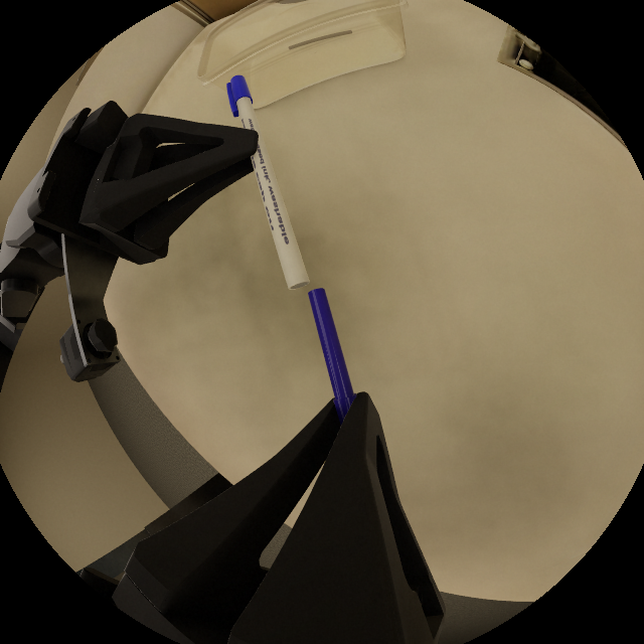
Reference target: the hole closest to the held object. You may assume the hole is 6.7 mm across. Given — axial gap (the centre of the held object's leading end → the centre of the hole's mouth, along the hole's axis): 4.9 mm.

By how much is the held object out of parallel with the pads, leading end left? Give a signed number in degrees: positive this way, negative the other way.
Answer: 1

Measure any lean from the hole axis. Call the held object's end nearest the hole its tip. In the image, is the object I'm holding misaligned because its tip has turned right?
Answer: Yes

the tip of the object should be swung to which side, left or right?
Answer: left

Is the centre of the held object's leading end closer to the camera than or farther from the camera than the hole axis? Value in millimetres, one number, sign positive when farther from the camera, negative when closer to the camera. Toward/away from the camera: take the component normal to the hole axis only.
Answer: -5

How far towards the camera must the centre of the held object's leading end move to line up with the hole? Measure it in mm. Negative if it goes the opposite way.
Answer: -5

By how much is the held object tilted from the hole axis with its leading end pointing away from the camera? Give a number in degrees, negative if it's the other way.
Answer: 8

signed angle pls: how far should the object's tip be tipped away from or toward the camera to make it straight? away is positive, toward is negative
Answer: -8°

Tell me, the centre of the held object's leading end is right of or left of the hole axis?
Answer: Right

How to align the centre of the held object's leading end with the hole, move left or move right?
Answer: Left
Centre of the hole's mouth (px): [299, 285]
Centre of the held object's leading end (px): [316, 291]
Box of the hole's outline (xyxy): [290, 282, 308, 289]
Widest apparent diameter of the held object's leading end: 17 px
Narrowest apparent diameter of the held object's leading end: 5 px
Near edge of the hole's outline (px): [298, 283]
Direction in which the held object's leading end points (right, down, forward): [-0.25, -0.95, 0.19]
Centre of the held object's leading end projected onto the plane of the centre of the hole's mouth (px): [312, 278]
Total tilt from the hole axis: 9°
